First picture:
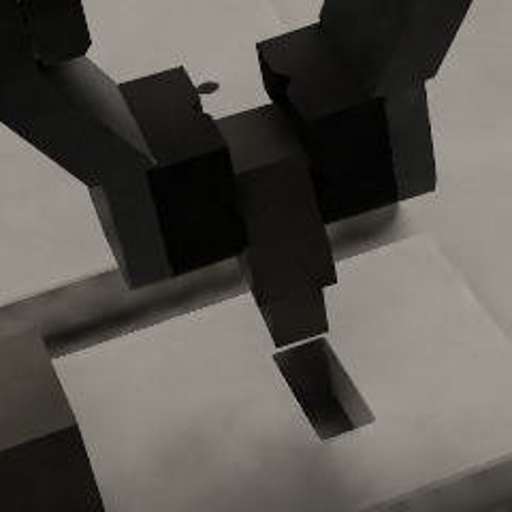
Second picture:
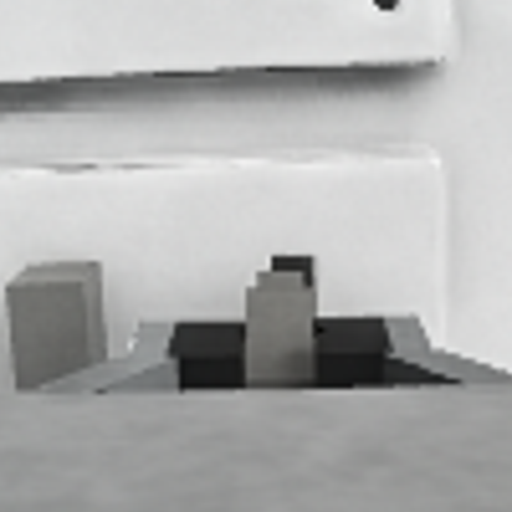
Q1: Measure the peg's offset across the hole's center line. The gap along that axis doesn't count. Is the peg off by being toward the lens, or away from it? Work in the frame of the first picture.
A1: Away from the lens, 1 mm.
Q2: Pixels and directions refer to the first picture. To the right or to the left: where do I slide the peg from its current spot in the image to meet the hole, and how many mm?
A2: To the right, 3 mm
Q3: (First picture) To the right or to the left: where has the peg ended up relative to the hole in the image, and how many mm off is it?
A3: To the left, 3 mm
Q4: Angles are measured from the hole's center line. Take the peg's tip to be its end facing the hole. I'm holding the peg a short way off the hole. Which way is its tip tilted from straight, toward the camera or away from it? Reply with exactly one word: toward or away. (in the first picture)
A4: away
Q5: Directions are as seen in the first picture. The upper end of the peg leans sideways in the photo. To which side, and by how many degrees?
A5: Right, 2°
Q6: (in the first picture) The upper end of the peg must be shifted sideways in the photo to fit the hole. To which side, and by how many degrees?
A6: Left, 2°
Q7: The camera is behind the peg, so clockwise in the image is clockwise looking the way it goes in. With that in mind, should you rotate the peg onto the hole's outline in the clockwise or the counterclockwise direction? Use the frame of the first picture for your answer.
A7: Rotate it in the counterclockwise direction.
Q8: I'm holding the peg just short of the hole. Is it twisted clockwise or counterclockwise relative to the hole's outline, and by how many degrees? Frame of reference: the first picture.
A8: Clockwise, 3 degrees.
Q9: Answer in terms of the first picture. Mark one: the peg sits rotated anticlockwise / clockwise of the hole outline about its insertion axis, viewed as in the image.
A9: clockwise
